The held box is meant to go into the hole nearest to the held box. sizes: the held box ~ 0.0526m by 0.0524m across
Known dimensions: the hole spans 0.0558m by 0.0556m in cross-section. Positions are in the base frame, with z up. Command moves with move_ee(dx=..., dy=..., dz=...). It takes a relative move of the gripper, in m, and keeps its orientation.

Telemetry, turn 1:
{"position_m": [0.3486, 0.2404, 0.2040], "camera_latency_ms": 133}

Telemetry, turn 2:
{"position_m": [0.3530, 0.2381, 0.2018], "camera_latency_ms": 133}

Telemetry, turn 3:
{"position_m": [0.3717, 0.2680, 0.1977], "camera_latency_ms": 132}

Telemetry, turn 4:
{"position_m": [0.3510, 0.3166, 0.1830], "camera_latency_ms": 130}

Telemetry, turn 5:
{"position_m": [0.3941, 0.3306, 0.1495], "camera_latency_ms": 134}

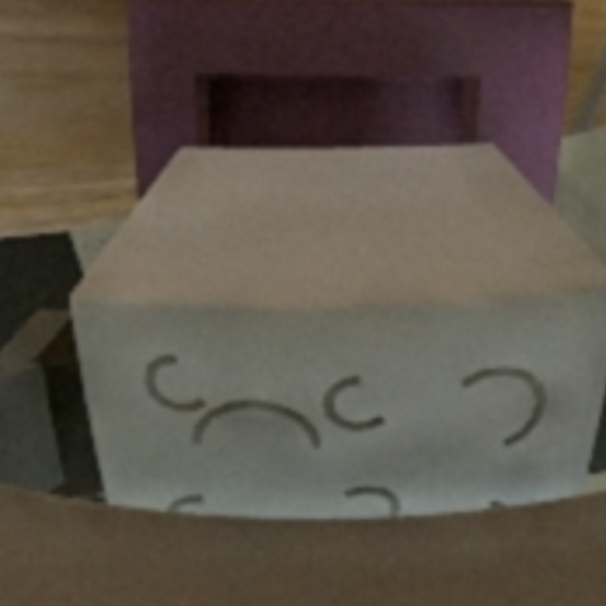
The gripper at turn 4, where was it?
[0.3510, 0.3166, 0.1830]
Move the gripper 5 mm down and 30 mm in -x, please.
move_ee(dx=-0.0300, dy=0.0000, dz=-0.0050)
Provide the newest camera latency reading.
134 ms
